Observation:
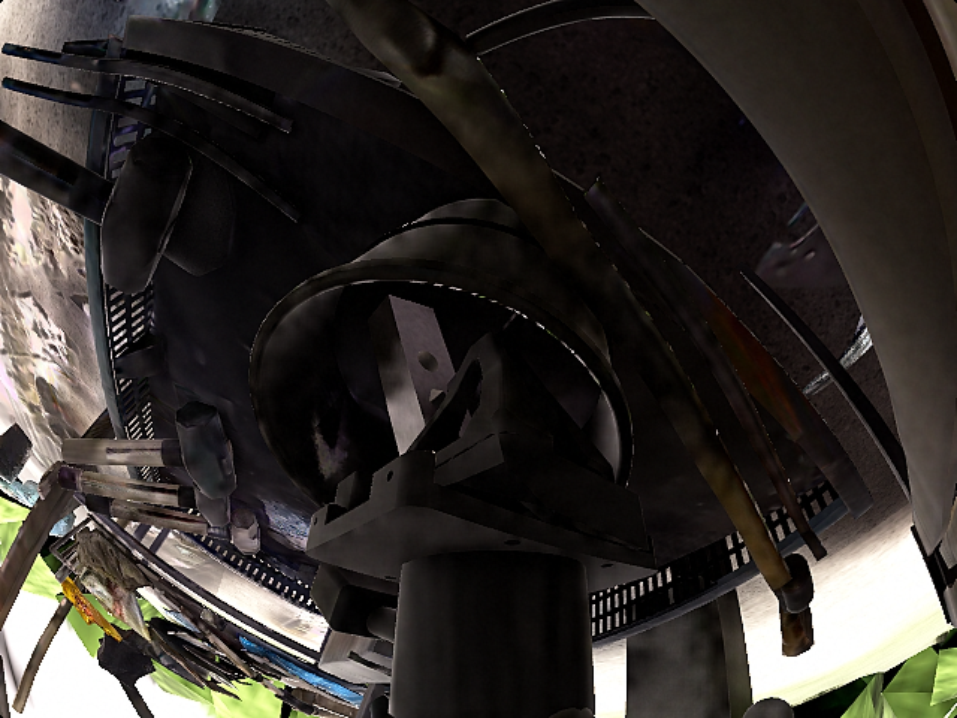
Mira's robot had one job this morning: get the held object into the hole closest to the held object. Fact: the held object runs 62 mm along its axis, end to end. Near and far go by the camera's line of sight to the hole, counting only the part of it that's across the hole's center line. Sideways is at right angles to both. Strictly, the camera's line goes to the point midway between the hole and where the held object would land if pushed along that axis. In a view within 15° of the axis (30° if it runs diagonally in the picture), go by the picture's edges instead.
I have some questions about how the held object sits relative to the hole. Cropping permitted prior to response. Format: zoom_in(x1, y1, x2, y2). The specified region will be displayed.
zoom_in(410, 270, 560, 420)
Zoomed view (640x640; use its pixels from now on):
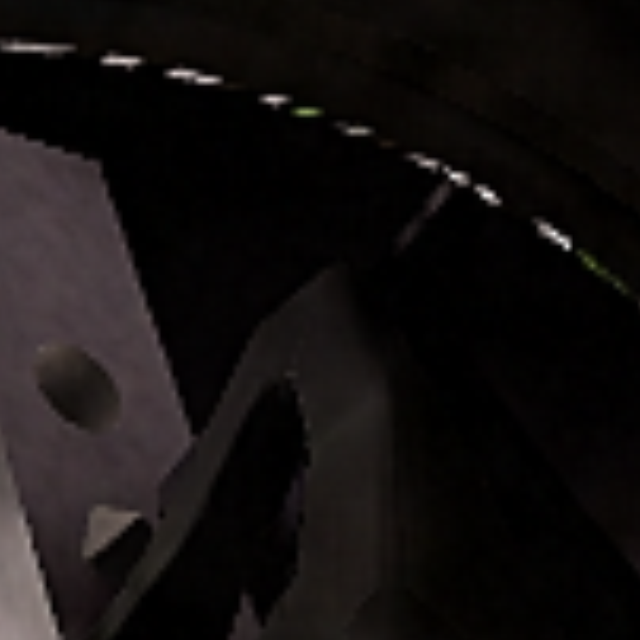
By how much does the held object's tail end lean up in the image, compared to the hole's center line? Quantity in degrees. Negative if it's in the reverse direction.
+8.8
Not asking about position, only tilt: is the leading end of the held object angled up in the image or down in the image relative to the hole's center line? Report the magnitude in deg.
8.8° down
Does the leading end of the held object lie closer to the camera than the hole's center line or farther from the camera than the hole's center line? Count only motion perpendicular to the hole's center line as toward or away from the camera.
Farther
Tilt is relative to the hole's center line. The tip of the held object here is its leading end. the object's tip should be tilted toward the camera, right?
no
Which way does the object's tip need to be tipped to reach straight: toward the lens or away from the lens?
Away from the lens, by 12.1°.
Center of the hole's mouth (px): [133, 559]
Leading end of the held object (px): [195, 526]
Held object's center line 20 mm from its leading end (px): [306, 393]
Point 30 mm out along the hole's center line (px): [313, 404]
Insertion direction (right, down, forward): [-0.65, 0.57, 0.51]
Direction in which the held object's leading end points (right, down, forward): [-0.61, 0.73, 0.31]
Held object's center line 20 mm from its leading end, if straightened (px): [313, 424]
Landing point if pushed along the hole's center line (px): [169, 548]
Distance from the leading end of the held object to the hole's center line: 6.5 mm
